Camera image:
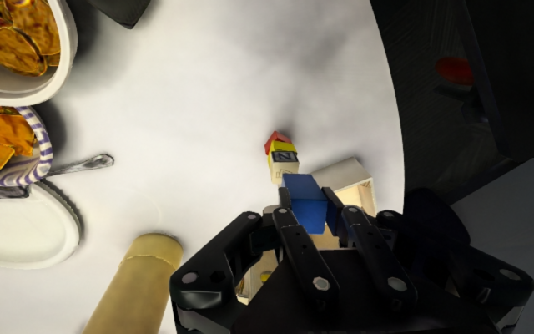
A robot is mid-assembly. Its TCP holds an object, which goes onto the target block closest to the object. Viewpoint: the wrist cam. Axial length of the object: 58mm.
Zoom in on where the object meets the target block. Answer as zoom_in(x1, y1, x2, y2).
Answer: zoom_in(250, 120, 380, 250)
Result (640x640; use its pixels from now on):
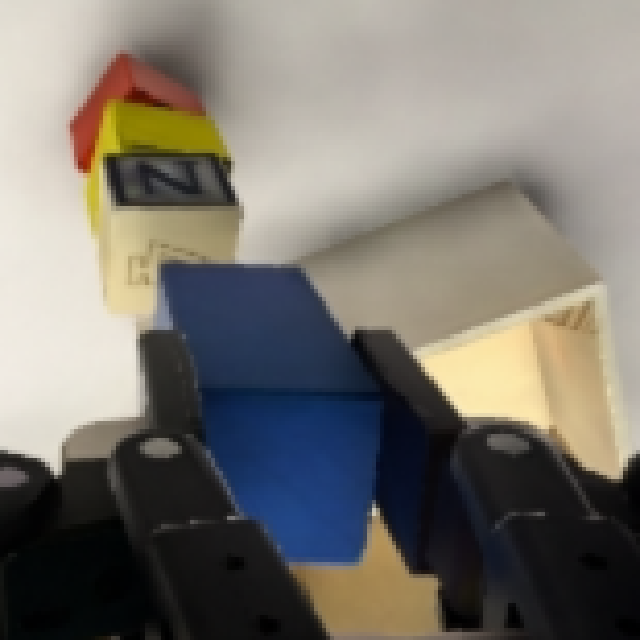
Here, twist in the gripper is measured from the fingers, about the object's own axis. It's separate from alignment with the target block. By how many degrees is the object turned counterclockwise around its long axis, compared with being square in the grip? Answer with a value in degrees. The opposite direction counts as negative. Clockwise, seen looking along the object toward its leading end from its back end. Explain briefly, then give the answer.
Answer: Across its leading end, its midline runs from [152, 328] to [296, 333]
Square in the fingers, that would run from [152, 331] to [297, 330]
So it's rolled about 3° clockwise
Final answer: -3
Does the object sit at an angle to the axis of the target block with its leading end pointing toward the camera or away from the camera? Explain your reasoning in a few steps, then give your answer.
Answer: Leading end at [224, 330]
50 mm back along its center line: [270, 453]
If it were straight, that would be at [288, 512]
The difference has a component of 54.4 px toward the camera
At about 4.52 px/mm, that's 54.4 / 4.52 = 12.0 mm
Its back end leans asin(12.0 / 50) = 14° that way, so its leading end points away from the camera
Final answer: away
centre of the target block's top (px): [174, 263]
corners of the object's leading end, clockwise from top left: [156, 260], [304, 265], [289, 398], [147, 393]
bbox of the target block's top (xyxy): [107, 206, 244, 317]
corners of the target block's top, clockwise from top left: [114, 207], [244, 206], [230, 315], [107, 317]
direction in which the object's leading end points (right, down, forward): [-0.01, -0.29, 0.96]
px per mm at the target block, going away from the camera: 3.6
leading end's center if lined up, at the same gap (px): [200, 347]
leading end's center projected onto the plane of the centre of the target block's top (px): [195, 247]
